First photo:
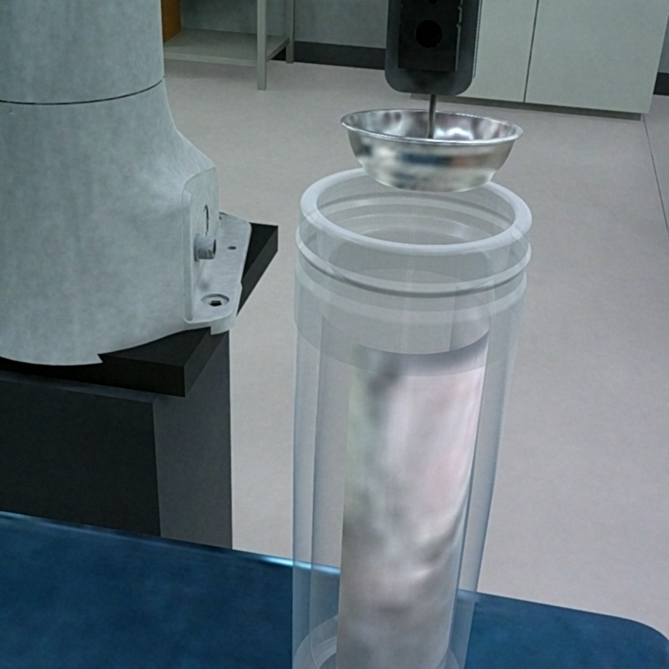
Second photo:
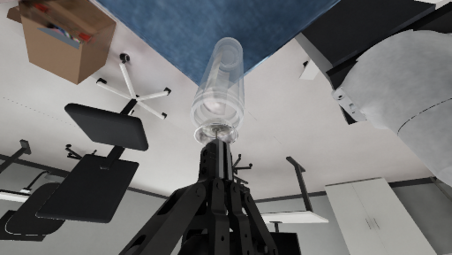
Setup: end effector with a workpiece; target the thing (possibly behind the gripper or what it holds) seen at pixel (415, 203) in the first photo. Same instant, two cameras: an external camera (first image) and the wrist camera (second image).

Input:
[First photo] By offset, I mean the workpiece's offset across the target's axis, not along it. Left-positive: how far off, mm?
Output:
-2 mm
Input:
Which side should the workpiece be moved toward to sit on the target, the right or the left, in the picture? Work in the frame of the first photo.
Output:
left
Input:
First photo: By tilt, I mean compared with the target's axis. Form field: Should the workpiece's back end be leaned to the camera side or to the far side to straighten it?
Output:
The back end should be leaned 7.3° to the camera side.
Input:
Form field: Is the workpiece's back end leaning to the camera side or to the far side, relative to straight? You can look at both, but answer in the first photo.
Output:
The back end leans 7.3° to the far side.
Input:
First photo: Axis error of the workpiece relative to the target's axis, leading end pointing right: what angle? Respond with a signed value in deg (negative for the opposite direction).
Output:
+0.5
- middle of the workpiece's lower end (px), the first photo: (426, 179)
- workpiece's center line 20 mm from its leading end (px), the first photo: (433, 103)
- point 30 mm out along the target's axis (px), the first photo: (425, 91)
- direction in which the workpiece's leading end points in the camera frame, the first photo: [-0.05, 0.93, 0.37]
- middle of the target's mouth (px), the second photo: (216, 120)
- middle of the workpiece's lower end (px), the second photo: (216, 125)
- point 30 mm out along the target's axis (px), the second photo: (213, 141)
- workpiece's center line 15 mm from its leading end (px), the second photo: (216, 137)
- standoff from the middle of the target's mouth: 6 mm
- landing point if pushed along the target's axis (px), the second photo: (216, 122)
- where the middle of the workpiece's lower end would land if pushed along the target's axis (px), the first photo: (424, 201)
